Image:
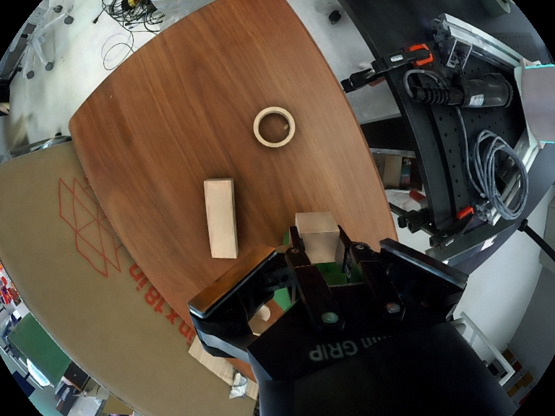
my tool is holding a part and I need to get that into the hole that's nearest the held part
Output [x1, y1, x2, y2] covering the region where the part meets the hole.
[260, 200, 360, 300]
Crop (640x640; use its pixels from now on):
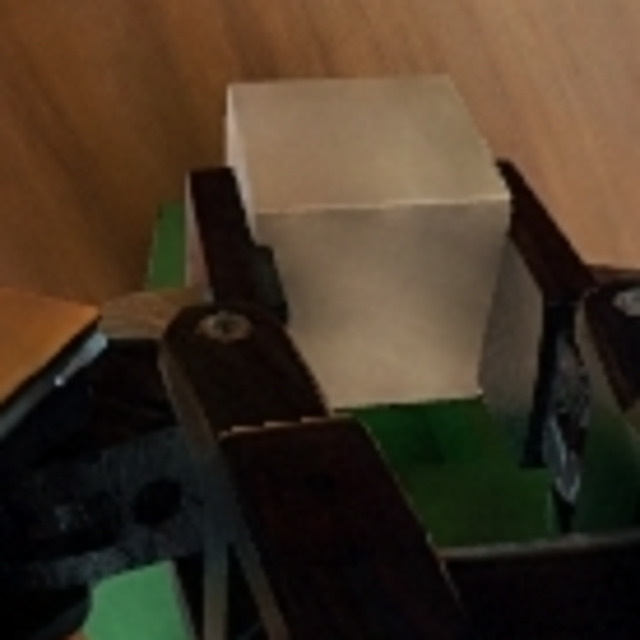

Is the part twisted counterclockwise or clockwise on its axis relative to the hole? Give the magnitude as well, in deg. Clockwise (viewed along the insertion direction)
Counterclockwise, 1°

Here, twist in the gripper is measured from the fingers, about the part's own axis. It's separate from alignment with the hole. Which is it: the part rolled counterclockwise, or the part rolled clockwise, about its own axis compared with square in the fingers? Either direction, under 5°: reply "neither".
neither

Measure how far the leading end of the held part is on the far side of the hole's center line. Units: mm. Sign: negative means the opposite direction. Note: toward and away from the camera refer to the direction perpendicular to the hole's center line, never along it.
-8

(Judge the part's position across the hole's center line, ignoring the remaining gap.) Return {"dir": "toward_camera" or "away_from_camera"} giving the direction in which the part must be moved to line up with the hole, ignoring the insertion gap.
{"dir": "away_from_camera"}

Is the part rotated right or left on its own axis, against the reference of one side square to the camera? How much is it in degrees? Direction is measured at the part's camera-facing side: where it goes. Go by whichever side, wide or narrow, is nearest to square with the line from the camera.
Right, 13°

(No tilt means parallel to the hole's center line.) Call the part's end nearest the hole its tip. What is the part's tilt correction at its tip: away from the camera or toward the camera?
The tip needs 10° toward the camera.

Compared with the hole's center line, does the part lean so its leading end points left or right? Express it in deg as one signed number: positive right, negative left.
-1

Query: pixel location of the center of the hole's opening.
(339,399)

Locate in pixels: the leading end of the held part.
(344,332)

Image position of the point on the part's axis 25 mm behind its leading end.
(359,161)

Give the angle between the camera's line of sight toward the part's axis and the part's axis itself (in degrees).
52°

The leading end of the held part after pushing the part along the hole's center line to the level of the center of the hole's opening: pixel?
(337,430)

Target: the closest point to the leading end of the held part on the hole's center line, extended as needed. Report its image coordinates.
(346,303)

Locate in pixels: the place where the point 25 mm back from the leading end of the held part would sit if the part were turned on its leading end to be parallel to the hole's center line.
(356,145)
